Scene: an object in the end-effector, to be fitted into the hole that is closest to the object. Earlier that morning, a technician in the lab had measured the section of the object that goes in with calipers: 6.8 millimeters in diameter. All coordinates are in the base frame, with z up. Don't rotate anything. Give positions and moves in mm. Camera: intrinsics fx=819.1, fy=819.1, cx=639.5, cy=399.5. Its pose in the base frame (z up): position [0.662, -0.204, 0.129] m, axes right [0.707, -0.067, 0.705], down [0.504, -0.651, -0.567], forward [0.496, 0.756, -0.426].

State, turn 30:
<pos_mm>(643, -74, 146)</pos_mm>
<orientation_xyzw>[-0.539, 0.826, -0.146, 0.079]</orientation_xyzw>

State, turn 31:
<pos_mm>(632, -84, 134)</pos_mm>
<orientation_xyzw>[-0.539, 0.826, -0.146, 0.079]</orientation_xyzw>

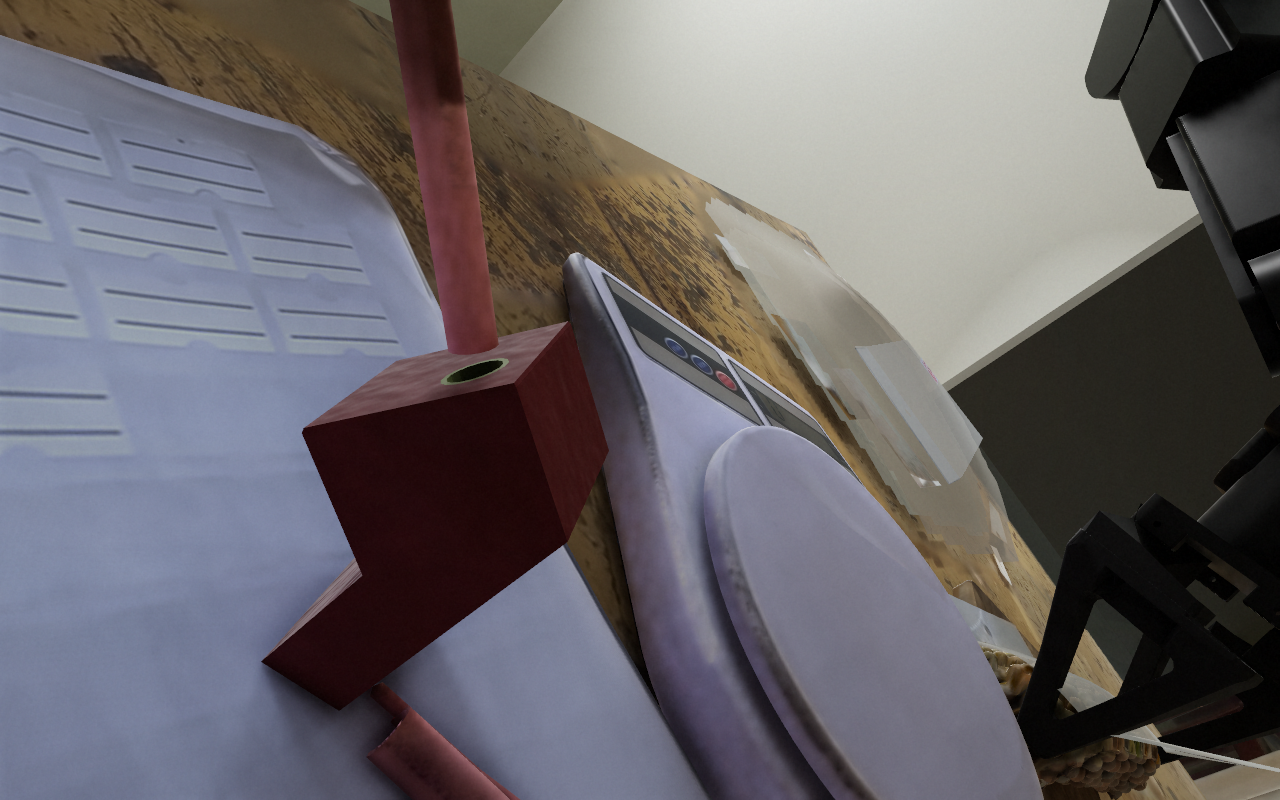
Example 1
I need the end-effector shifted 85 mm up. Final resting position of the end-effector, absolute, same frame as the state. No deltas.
(632, -84, 219)
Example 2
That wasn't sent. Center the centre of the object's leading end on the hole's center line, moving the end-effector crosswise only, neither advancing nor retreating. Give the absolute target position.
(632, -81, 132)
